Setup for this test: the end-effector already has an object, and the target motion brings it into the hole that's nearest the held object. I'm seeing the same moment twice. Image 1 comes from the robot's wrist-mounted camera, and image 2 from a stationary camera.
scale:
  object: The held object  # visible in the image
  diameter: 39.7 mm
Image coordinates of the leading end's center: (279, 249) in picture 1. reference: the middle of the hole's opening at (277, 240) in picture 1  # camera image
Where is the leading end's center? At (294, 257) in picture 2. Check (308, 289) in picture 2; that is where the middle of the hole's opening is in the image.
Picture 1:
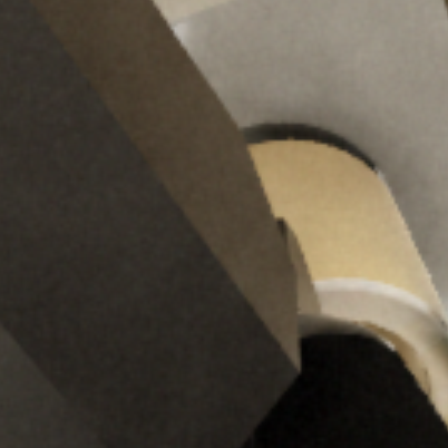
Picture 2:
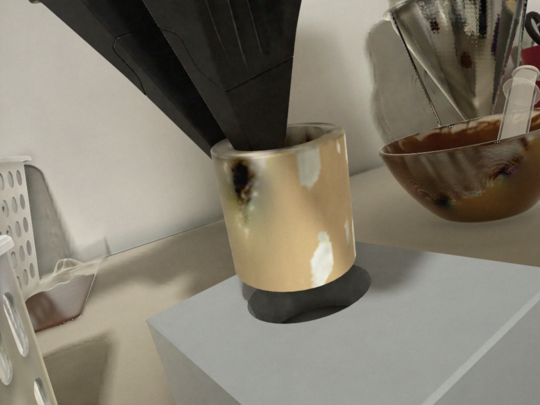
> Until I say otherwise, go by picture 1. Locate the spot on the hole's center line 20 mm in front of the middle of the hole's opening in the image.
(291, 287)
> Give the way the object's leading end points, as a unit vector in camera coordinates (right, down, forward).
[-0.17, -0.42, 0.89]
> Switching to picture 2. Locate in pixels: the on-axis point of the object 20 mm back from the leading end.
(286, 201)
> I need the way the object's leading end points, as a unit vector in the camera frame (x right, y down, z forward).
[0.15, 0.92, 0.35]
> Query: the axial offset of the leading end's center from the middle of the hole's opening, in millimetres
11.1
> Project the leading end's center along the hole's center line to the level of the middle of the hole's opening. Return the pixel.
(302, 287)
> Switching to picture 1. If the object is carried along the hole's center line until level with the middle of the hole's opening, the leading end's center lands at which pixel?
(272, 225)
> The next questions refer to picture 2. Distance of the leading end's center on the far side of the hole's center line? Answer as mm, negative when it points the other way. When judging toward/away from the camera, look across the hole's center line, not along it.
2.5
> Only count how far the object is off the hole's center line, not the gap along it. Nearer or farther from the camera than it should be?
farther
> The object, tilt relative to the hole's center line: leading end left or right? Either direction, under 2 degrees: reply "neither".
left
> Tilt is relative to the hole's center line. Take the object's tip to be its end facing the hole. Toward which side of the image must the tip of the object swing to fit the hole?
Right
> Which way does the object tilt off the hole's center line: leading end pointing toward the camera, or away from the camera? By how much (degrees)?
9 degrees away
